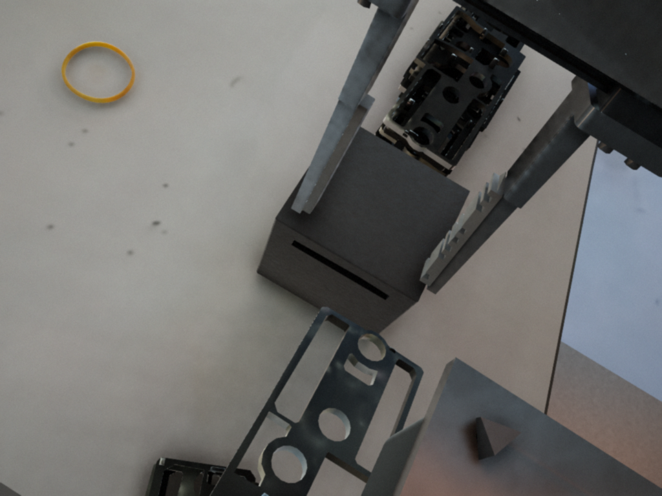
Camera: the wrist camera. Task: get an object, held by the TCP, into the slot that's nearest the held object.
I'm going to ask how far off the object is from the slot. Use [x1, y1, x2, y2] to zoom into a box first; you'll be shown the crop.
[110, 86, 520, 496]
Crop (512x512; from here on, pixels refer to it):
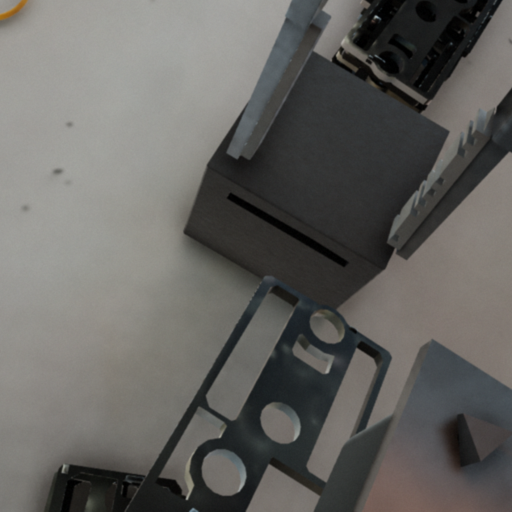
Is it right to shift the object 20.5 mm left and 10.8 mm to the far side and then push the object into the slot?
No. Tilt the object's tail end 19.2° to the far side, pivoting on its leading end. Then make that move, and slide it straight in.
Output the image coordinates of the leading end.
(329, 311)
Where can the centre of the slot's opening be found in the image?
(287, 229)
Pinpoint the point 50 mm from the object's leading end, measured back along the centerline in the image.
(252, 472)
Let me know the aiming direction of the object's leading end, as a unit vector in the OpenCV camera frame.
[0.38, -0.58, 0.72]
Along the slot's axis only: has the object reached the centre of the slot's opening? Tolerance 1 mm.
No
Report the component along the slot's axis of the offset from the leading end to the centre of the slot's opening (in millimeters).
20.4 mm
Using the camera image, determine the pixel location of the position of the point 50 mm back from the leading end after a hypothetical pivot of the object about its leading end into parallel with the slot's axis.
(239, 492)
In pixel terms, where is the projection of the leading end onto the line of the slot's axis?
(255, 287)
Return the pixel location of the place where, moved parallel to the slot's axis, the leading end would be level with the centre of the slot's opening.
(360, 248)
